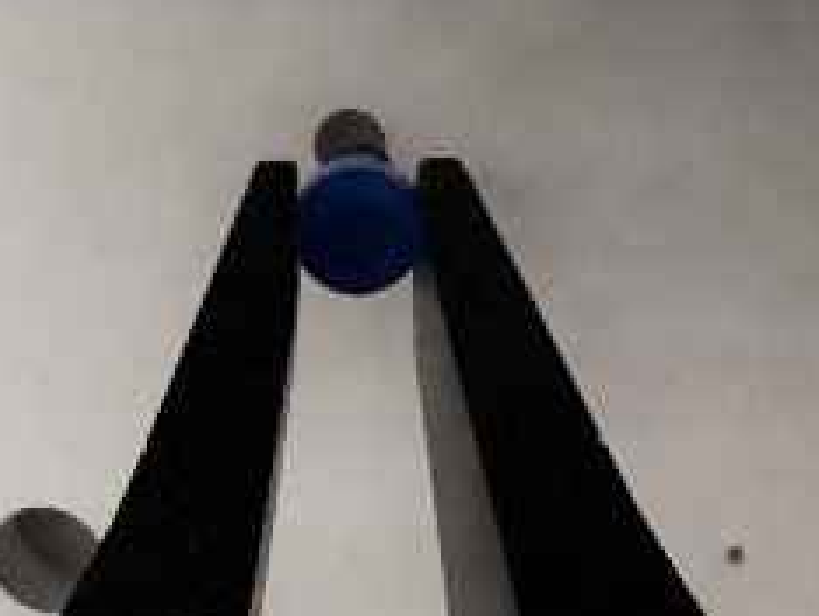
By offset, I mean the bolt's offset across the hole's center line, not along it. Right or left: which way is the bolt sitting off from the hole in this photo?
right

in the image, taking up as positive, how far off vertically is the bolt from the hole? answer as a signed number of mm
-2 mm
